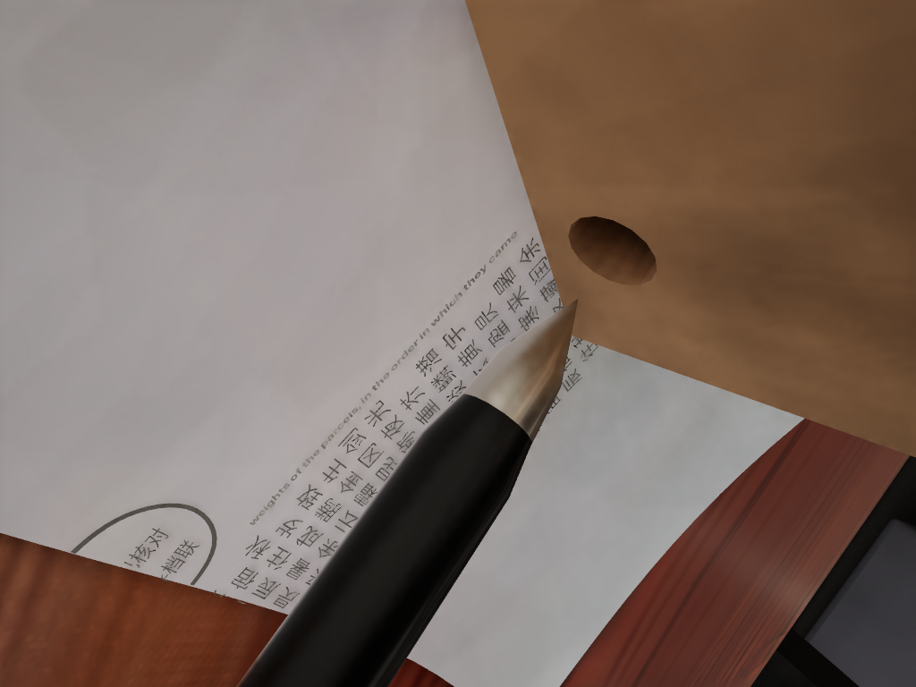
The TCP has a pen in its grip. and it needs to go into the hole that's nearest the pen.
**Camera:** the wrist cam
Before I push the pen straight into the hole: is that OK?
Yes. It's lined up and straight, so push it straight in.
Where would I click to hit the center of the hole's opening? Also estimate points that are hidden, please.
[611, 252]
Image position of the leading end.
[578, 298]
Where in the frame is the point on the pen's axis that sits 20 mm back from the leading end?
[464, 465]
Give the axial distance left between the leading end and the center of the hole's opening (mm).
6
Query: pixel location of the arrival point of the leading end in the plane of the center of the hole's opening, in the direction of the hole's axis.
[608, 253]
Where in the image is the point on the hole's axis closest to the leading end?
[580, 298]
